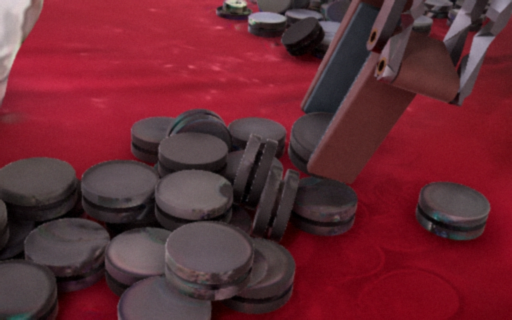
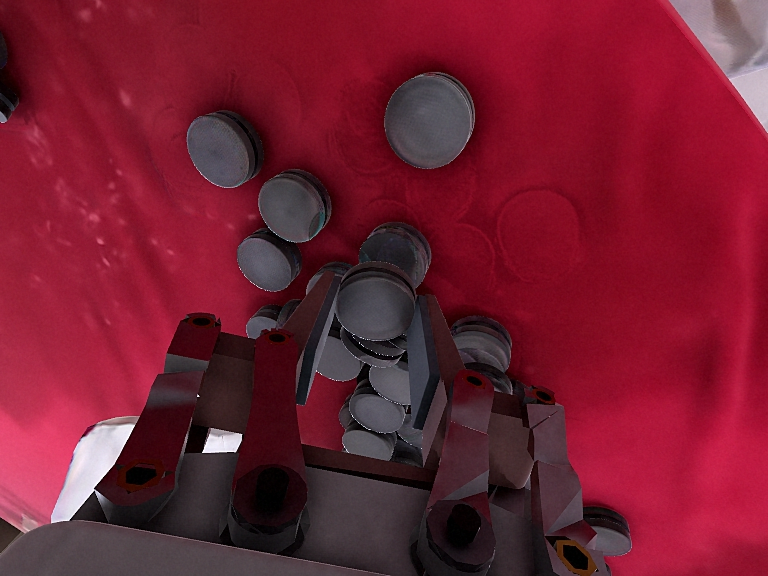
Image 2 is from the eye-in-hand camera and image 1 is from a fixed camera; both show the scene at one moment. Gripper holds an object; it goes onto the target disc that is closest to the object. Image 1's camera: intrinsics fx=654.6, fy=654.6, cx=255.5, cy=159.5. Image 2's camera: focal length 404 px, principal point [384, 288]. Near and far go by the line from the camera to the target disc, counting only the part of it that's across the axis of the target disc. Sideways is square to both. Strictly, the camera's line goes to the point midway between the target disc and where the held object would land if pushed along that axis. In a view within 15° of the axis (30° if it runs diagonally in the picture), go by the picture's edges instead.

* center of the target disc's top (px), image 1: [323, 193]
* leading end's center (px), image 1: [323, 155]
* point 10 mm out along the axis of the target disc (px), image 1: [325, 175]
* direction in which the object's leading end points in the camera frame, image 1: [-0.09, 0.75, 0.65]
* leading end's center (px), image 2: [377, 292]
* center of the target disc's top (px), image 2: [391, 264]
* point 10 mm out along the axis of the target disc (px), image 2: [384, 275]
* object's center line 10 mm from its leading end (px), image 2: [375, 307]
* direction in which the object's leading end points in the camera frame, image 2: [0.10, -0.59, 0.80]
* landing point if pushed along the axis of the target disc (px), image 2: [391, 269]
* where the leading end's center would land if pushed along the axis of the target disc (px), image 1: [318, 194]

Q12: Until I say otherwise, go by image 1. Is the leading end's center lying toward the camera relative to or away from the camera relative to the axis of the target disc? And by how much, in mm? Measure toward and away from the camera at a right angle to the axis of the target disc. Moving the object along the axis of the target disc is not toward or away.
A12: toward, 1 mm

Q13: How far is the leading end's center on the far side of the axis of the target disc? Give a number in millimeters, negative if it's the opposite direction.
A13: -1

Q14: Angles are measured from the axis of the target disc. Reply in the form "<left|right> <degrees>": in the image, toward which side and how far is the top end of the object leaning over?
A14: right 3

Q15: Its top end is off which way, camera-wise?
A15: Toward the camera.
